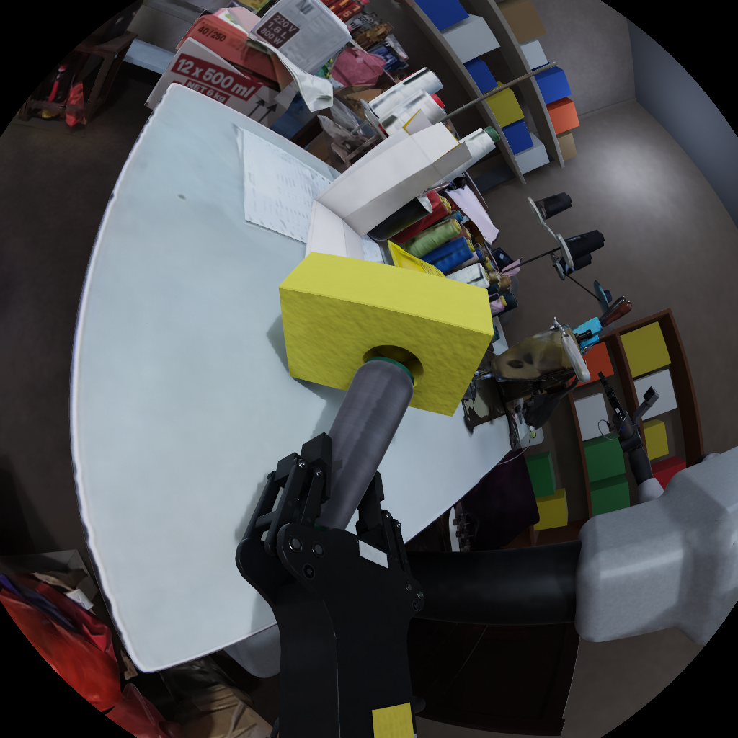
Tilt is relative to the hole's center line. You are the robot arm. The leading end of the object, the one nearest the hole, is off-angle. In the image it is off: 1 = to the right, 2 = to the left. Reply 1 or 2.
1
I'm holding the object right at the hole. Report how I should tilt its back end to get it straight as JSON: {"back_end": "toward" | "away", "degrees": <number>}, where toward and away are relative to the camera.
{"back_end": "toward", "degrees": 7}
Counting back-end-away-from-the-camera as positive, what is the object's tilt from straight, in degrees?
7 degrees
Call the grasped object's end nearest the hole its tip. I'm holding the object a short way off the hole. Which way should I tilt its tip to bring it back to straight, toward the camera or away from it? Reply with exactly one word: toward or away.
away
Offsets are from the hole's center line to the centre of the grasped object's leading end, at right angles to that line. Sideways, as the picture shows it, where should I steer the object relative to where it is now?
Further right
